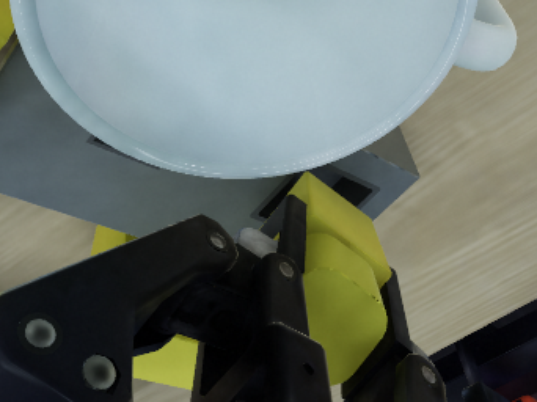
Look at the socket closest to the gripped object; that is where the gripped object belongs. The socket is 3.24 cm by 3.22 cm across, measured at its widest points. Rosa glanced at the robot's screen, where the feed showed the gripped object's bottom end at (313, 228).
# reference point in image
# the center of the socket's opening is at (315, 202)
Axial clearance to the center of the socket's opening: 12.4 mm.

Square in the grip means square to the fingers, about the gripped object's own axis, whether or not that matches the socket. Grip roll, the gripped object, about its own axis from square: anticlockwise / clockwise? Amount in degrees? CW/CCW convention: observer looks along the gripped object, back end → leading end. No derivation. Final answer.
0 degrees
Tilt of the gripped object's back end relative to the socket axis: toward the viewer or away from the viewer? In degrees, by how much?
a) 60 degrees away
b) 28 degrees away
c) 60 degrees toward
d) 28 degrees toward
d
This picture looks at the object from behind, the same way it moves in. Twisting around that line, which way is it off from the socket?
Clockwise.
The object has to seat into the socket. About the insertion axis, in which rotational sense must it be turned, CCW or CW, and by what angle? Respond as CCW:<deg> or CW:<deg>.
CCW:3
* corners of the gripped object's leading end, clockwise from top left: (306, 169), (373, 219), (319, 286), (252, 237)
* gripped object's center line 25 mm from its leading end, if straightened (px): (325, 292)
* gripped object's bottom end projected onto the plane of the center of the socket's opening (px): (308, 201)
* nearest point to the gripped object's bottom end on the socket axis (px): (321, 229)
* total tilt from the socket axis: 28 degrees
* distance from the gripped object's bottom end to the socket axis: 3 mm
